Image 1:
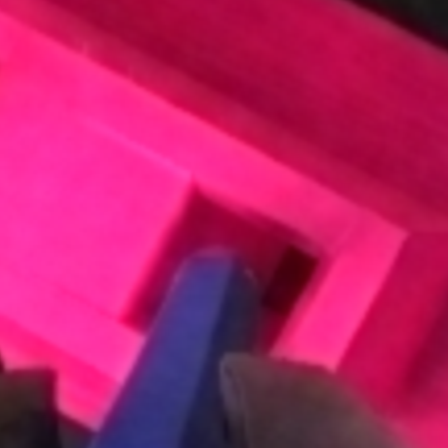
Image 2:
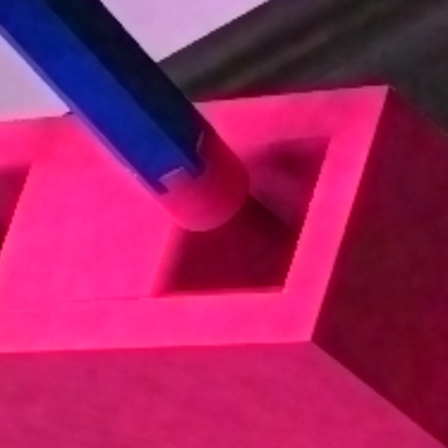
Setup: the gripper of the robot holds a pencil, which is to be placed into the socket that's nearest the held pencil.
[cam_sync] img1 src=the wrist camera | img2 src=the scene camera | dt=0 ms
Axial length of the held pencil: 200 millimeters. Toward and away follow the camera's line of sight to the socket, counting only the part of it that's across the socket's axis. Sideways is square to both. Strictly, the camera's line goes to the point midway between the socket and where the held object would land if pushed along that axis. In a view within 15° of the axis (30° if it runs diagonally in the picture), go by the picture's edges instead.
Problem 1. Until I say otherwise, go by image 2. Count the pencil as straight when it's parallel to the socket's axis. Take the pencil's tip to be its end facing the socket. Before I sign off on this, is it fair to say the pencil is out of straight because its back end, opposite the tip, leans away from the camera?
No

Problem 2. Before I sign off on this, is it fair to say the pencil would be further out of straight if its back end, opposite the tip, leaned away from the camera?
No

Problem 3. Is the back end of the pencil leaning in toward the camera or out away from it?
toward

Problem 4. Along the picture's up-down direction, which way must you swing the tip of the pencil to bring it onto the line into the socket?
Upward

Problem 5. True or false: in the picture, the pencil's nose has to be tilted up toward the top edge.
True

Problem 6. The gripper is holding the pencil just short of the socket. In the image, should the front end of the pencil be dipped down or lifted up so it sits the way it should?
up
